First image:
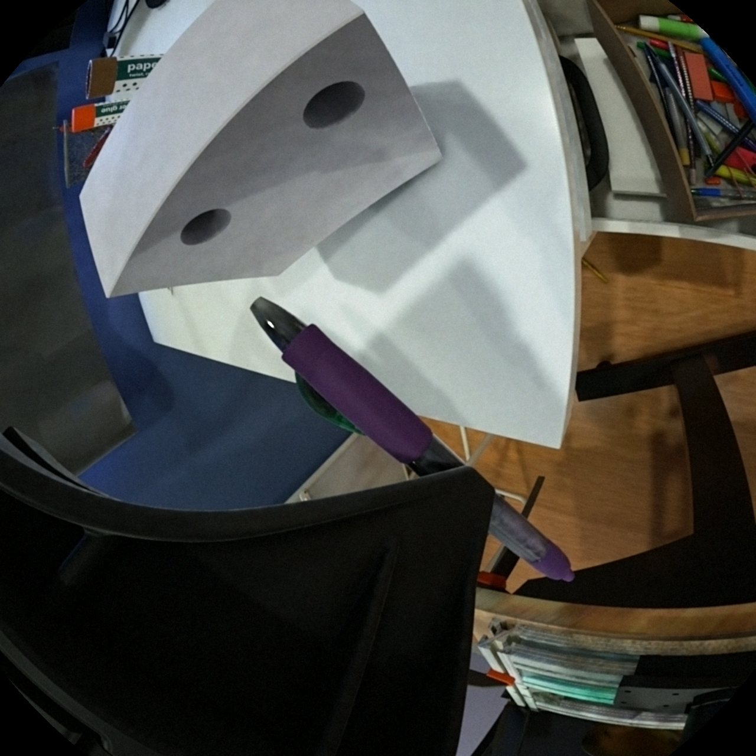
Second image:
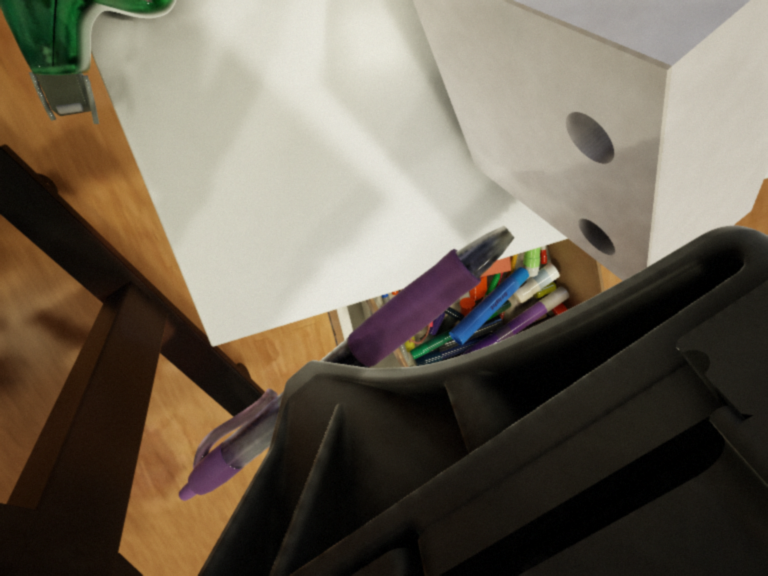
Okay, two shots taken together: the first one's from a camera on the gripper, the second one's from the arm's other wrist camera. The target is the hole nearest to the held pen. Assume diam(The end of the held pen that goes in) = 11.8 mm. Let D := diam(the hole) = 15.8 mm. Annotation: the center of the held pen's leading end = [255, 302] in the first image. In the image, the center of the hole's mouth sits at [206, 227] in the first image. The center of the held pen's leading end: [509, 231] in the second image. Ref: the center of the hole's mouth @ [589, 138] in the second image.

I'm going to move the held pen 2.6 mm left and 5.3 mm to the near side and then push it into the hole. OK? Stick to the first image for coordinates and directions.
Not yet. That move goes the wrong way. Tilt the held pen's back end 17° left, pivoting on its leading end. Shift the held pen 2.6 mm left and 5.3 mm to the far side. Then guide it straight in.
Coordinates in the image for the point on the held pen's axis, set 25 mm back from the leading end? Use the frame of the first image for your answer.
[330, 372]
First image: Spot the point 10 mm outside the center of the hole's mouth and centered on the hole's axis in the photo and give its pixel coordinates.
[219, 254]
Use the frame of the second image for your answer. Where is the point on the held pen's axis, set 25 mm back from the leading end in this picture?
[436, 290]
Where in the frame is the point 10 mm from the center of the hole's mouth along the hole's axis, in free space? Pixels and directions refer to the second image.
[558, 164]
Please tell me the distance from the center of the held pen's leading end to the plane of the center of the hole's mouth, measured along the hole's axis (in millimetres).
29.0
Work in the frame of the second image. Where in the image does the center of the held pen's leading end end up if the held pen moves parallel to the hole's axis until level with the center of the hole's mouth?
[597, 157]
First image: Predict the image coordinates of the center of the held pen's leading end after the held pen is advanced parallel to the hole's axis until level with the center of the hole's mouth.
[210, 214]
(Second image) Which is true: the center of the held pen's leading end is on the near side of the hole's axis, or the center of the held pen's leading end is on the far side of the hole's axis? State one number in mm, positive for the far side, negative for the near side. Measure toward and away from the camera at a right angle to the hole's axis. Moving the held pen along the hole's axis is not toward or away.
3.1
